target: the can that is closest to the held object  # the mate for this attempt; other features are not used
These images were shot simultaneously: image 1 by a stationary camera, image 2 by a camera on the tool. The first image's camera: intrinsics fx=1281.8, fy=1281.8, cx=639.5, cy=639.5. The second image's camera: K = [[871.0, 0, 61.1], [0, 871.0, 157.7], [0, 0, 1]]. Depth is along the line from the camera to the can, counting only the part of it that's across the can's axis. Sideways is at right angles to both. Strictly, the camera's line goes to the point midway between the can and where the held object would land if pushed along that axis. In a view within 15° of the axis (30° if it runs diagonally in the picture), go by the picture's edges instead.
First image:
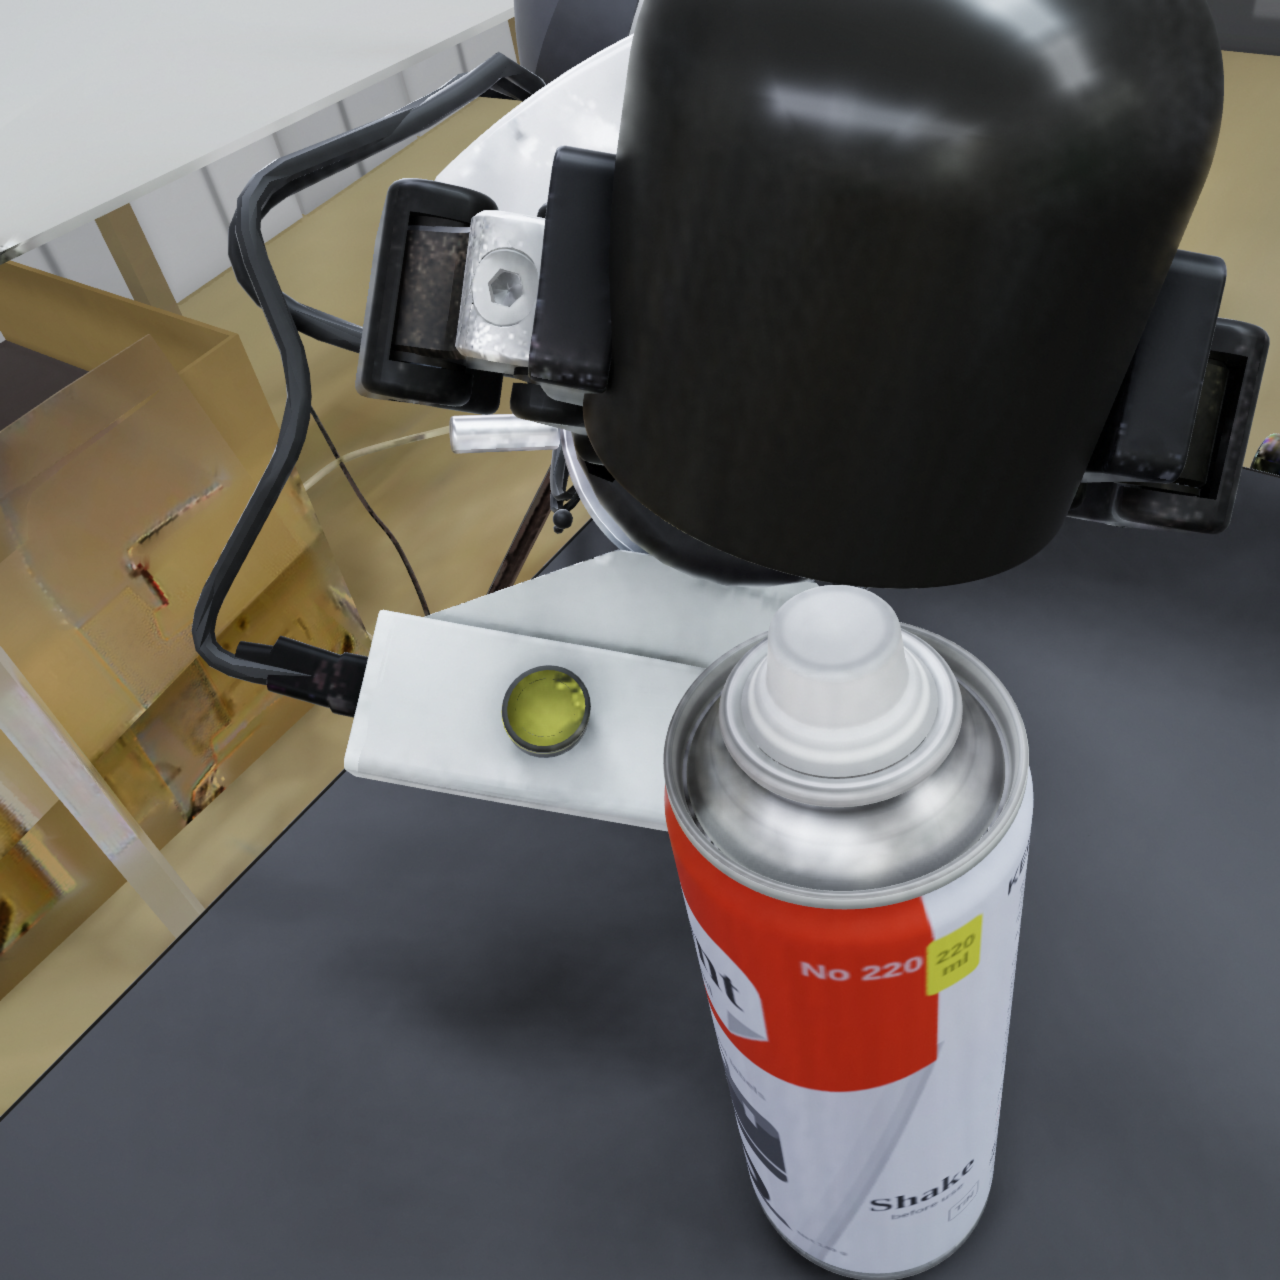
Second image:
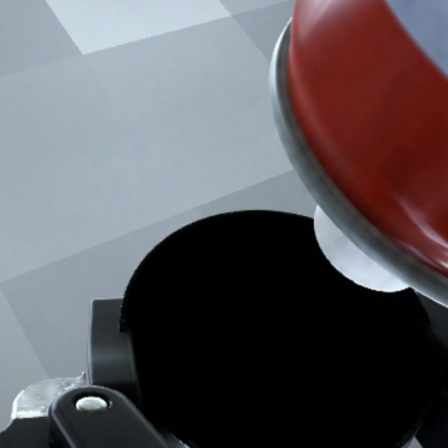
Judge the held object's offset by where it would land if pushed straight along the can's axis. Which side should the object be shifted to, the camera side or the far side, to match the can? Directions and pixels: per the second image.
The camera side, 1 mm.

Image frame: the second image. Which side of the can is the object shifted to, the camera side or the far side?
The far side, 1 mm.

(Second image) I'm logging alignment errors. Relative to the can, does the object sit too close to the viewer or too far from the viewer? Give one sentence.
It sits too far from the viewer.

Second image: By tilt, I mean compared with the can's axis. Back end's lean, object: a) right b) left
a

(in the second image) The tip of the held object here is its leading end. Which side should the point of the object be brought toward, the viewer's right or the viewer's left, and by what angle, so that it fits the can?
The viewer's right, 16°
